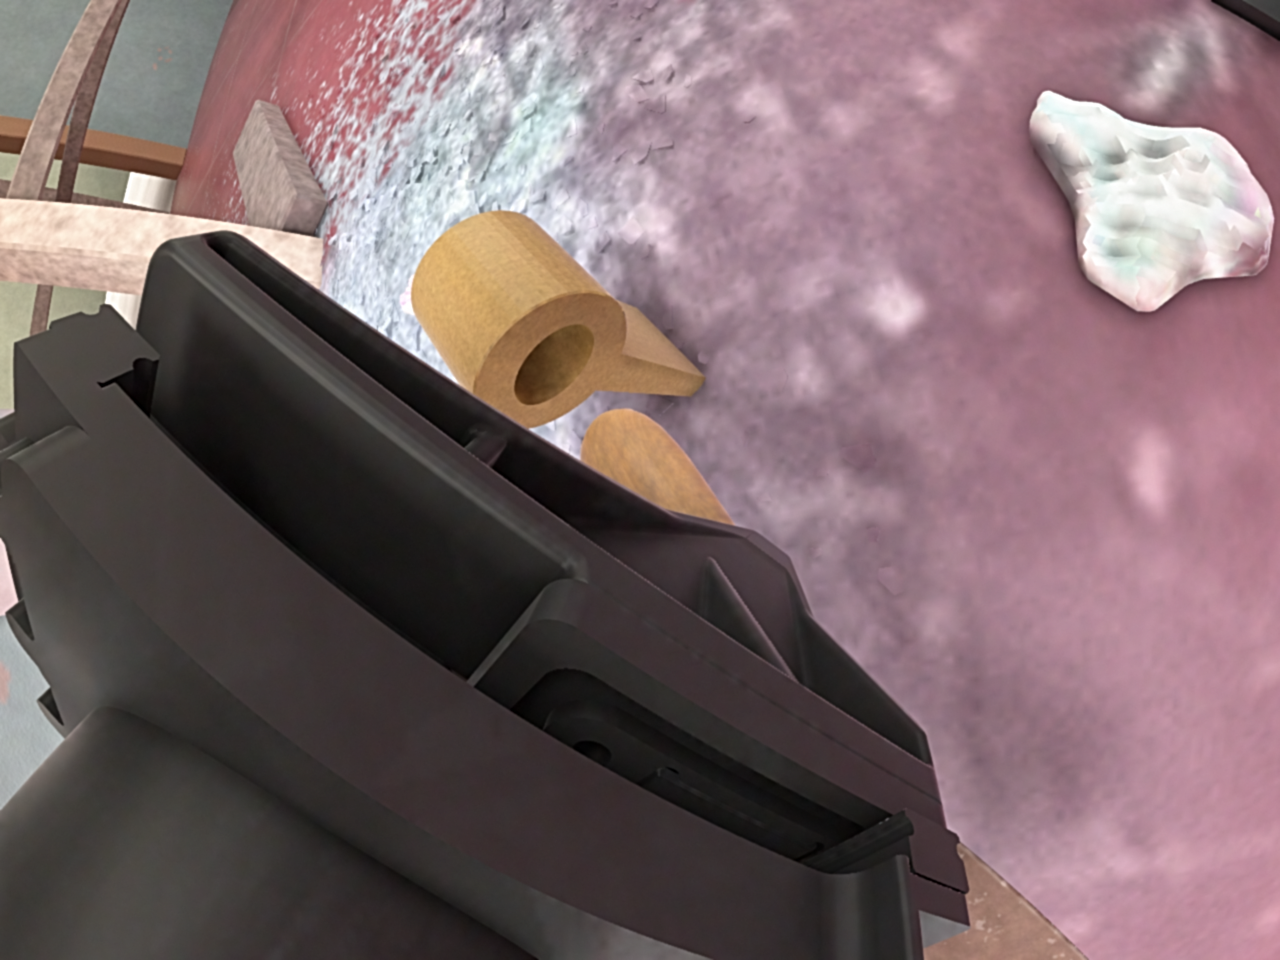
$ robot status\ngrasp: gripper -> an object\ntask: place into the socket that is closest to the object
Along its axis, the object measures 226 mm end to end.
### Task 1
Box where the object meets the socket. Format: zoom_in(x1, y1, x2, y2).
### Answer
zoom_in(430, 260, 720, 550)
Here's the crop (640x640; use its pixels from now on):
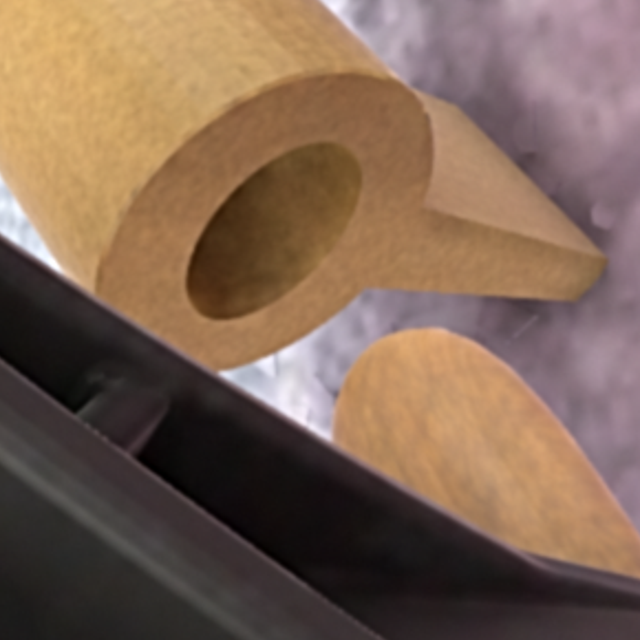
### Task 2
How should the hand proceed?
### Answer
Swing the object's back end 6° right and 11° away from the camera, pivoting on its leading end. Move the object 3.5 mm away from the camera. Then slide it straight in.
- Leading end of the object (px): (378, 357)
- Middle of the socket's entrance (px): (274, 234)
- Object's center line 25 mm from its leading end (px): (467, 503)
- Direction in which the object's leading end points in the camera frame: [-0.44, -0.72, 0.54]
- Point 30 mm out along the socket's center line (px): (397, 384)
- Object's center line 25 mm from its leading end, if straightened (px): (498, 503)
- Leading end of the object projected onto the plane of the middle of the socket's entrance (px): (266, 220)
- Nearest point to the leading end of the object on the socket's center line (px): (385, 369)
